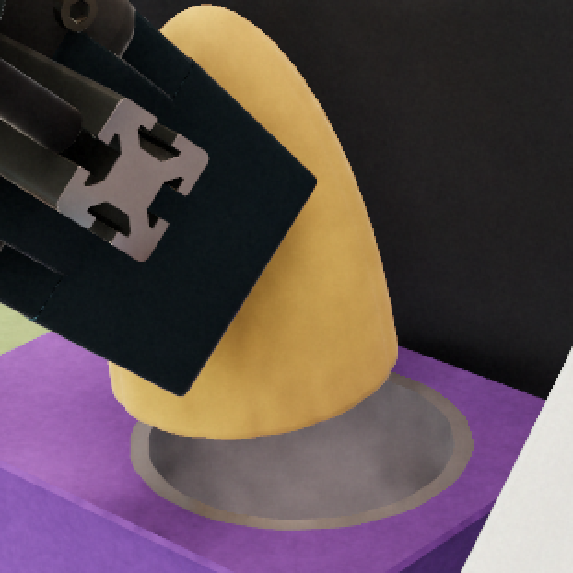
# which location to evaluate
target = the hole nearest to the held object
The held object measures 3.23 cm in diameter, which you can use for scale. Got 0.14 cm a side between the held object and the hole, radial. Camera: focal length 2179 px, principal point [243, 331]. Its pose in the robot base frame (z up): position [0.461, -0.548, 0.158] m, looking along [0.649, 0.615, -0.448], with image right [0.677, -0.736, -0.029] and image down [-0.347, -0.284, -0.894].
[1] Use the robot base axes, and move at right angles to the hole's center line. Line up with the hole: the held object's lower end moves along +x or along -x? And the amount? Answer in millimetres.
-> 4 mm +x
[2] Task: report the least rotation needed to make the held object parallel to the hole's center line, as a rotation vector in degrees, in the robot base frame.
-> [2, 6, 0]
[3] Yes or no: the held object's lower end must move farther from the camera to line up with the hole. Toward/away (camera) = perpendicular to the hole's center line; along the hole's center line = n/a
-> Yes
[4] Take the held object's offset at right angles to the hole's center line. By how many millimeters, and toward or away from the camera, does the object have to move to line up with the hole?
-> 1 mm away from the camera.
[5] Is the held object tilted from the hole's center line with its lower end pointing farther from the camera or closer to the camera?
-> Farther
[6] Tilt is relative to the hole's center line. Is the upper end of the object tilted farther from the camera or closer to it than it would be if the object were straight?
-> closer
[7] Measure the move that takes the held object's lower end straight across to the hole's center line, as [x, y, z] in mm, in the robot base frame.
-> [4.3, -3.0, 0.0]
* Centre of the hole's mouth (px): [300, 439]
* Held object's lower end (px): [254, 364]
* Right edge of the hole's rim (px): [454, 435]
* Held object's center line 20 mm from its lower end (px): [232, 206]
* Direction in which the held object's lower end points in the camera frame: [0.12, 0.87, 0.49]
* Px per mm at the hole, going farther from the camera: 4.3
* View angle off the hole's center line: 60.5 degrees
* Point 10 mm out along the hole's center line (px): [299, 362]
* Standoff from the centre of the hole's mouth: 10 mm
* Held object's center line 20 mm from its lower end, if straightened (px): [249, 201]
